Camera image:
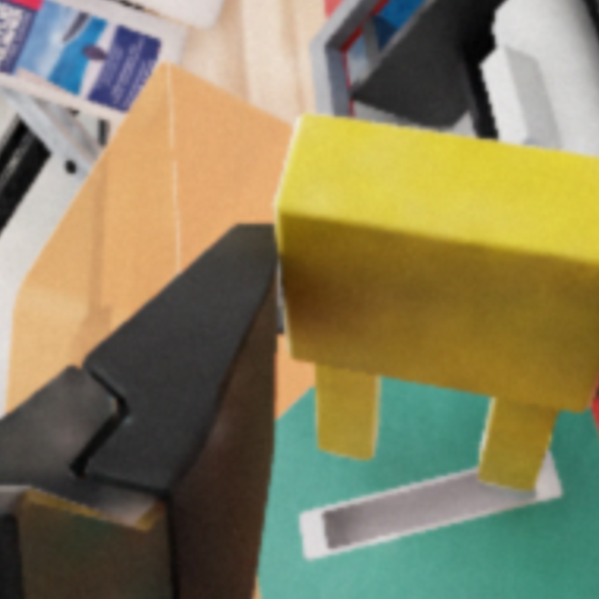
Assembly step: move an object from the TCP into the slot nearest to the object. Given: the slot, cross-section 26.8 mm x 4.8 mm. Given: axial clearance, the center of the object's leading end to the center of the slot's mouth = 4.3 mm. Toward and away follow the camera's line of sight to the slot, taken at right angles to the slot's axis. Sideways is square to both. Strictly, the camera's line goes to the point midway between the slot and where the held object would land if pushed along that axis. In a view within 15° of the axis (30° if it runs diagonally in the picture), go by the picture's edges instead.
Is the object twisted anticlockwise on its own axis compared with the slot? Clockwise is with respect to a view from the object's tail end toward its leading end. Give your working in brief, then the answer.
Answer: Across its leading end, its midline runs from (327, 447) to (525, 485)
Matched to the slot, that would run from (326, 482) to (522, 450)
So it's rolled about 21° clockwise
=> No
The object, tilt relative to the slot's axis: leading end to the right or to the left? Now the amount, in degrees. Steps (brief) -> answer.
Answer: Leading end at (425, 466)
50 mm back along its center line: (452, 251)
If it were straight, that would be at (321, 282)
The difference has a component of 128.6 px to the right
At about 11.12 px/mm, that's 128.6 / 11.12 = 11.6 mm
Its tail end leans asin(11.6 / 50) = 13° that way, so its leading end points to the left
=> Left, 13°
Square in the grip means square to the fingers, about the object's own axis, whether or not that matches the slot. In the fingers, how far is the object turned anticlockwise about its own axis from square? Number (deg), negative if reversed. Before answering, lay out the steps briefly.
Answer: Across its leading end, its midline runs from (327, 447) to (525, 485)
Square in the fingers, that would run from (325, 463) to (526, 469)
So it's rolled about 10° clockwise
=> -10
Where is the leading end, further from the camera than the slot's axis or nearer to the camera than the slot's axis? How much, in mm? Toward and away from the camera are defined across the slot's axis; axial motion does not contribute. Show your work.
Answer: Leading end at (425, 466), slot at (427, 504)
Gap along the axis ≈ 4.3 mm
Pushed straight in, it lands at (431, 477)
Its miss has a component of 20.8 px further from the camera
Scale that way ≈ 8.03 px/mm
Offset = 20.8 / 8.03 = 2.6 mm
=> Further, 2.6 mm
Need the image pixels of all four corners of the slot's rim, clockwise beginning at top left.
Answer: (321, 512), (527, 458), (538, 497), (327, 550)
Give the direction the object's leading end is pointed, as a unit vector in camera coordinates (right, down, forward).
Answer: [0.02, 0.65, 0.76]
